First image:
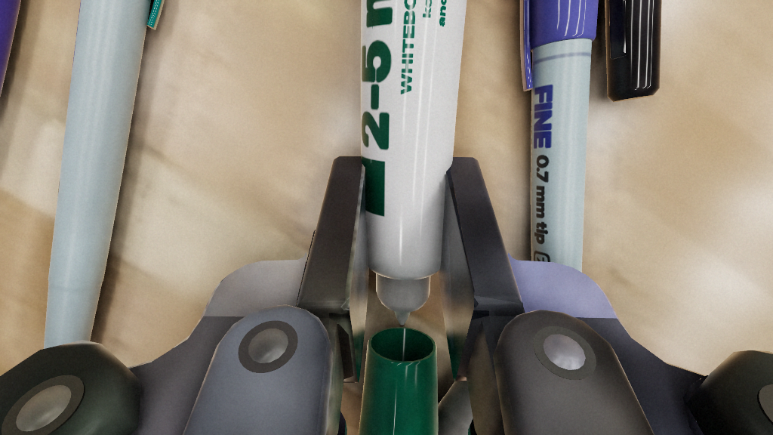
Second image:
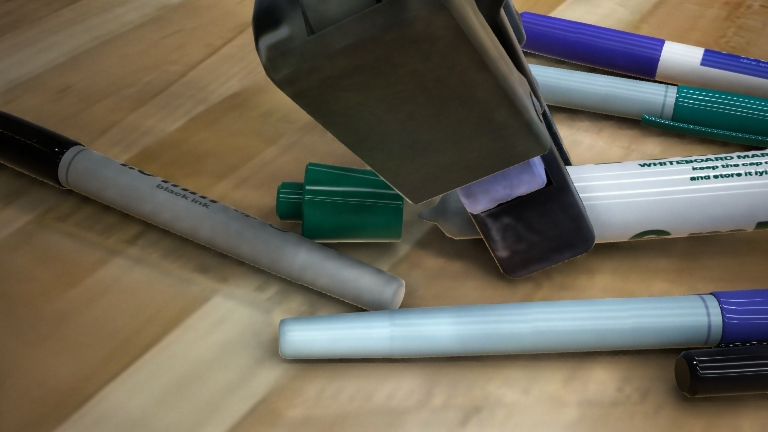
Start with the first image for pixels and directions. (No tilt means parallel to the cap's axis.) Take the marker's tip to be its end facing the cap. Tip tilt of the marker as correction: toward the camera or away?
As correction, the tip should be tilted 8.3° toward the camera.

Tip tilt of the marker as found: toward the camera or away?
As found, the tip is tilted 8.3° away from the camera.

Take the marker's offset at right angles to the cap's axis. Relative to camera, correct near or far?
Near
